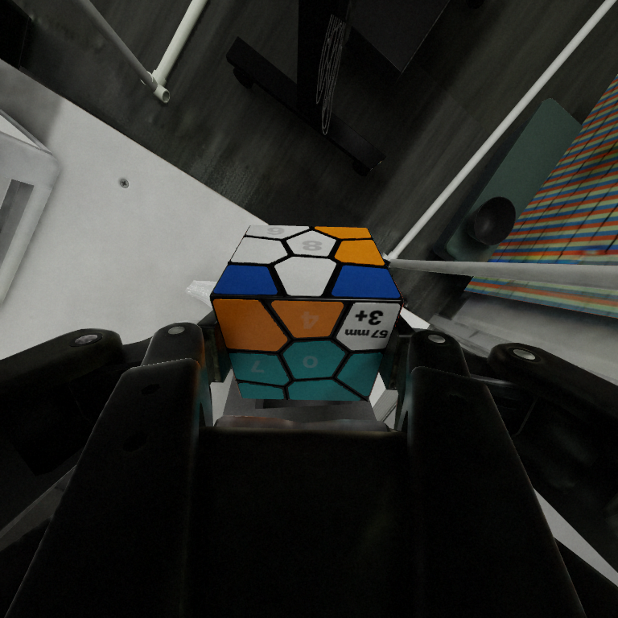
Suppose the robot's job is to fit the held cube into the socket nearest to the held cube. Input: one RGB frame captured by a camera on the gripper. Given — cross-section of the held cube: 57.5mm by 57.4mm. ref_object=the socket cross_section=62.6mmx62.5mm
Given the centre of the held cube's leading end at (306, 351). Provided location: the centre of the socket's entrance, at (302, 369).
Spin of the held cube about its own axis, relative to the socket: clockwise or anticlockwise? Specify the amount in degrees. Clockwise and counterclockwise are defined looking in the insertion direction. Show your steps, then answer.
Across its leading end, its midline runs from (252, 349) to (359, 352)
Matched to the socket, that would run from (252, 353) to (358, 348)
So it's rolled about 5° clockwise
So: 5 deg clockwise
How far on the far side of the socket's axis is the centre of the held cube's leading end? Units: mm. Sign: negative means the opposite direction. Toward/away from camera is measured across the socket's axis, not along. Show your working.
Leading end at (306, 351), socket at (302, 369)
Gap along the axis ≈ 45.3 mm
Pushed straight in, it lands at (304, 404)
Its miss has a component of 34.2 px nearer to the camera
Scale that way ≈ 1.16 px/mm
Offset = 34.2 / 1.16 = 29.5 mm
So: -29.5
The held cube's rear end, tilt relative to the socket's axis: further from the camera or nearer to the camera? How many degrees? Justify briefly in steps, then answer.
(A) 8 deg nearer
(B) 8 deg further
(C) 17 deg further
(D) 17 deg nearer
Leading end at (306, 351)
50 mm back along its center line: (307, 269)
If it were straight, that would be at (307, 262)
The difference has a component of 6.2 px nearer to the camera
At about 0.9 px/mm, that's 6.2 / 0.9 = 6.9 mm
Its rear end leans asin(6.9 / 50) = 8° that way, so its leading end points further from the camera
So: A
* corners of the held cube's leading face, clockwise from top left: (261, 314), (352, 316), (369, 402), (239, 399)
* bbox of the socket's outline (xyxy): [254, 341, 352, 409]
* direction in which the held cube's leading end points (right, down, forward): [-0.02, 0.77, 0.64]
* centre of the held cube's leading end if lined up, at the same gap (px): (302, 320)
